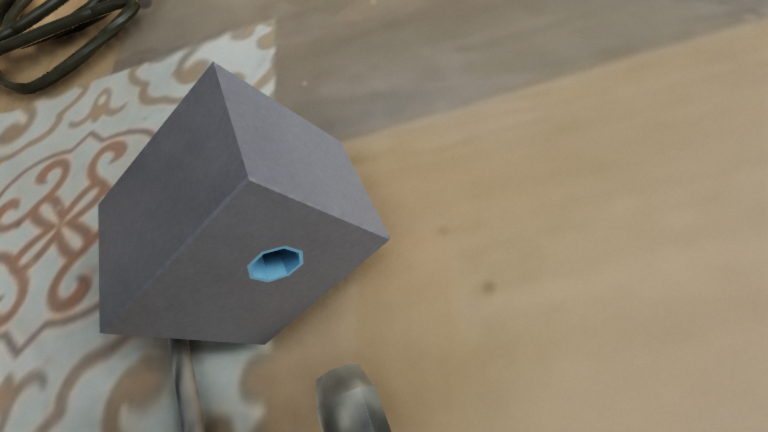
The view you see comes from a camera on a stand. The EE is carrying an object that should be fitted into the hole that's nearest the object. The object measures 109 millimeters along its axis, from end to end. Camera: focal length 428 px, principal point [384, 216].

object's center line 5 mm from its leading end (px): [347, 404]
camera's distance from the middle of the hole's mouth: 9.9 cm
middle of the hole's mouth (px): [276, 264]
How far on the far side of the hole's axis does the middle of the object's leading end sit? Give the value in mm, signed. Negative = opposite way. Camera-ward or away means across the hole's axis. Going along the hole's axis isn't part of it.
-8.7
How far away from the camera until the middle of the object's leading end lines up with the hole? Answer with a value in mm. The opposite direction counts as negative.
+8.7
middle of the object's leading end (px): [337, 374]
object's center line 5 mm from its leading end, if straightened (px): [347, 403]
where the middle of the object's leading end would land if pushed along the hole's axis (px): [289, 235]
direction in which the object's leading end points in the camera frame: [-0.38, -0.76, 0.53]
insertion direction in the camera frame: [-0.39, -0.73, 0.57]
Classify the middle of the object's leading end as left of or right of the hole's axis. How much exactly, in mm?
4.5 mm right
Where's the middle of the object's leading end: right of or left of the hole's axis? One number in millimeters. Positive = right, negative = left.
+4.5
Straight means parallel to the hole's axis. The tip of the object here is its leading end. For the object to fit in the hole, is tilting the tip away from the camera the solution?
Yes
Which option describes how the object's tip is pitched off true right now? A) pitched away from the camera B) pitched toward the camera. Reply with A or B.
B
